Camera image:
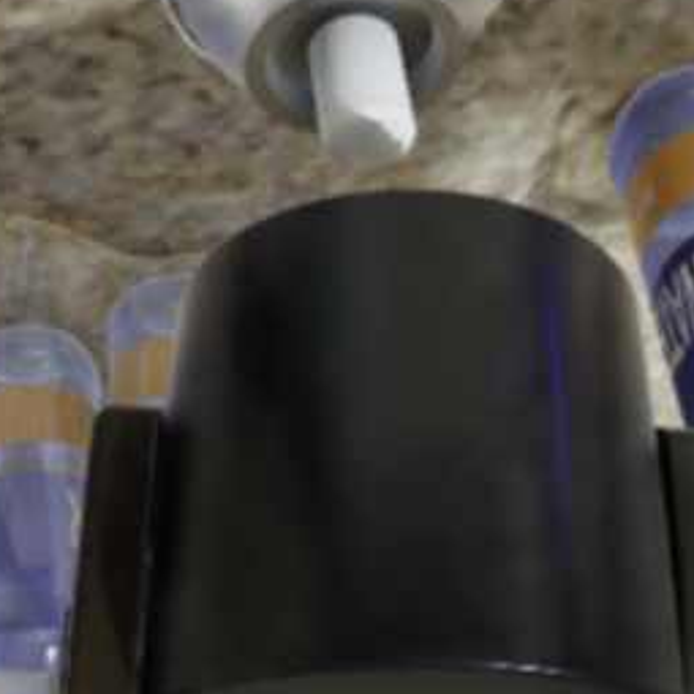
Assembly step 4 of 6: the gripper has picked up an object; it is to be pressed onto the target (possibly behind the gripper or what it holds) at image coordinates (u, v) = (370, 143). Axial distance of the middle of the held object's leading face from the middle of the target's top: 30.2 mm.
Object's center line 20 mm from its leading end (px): (410, 501)
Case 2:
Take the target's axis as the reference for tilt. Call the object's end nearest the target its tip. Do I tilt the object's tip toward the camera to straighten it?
Yes.
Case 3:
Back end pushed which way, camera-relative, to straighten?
Away from the camera.
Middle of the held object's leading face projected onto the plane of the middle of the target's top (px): (371, 130)
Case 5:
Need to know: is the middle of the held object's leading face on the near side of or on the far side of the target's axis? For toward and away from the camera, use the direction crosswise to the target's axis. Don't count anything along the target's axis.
Near side
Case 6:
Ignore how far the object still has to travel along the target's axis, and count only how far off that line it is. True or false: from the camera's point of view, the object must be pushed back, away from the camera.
True
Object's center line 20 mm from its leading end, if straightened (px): (438, 505)
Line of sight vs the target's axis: 52°
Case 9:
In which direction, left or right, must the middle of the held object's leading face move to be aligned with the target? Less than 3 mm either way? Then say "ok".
ok
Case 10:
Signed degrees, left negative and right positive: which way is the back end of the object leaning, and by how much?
-8°
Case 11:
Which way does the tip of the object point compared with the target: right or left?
Right
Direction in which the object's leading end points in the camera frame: [0.00, -0.81, 0.58]
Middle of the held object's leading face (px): (408, 339)
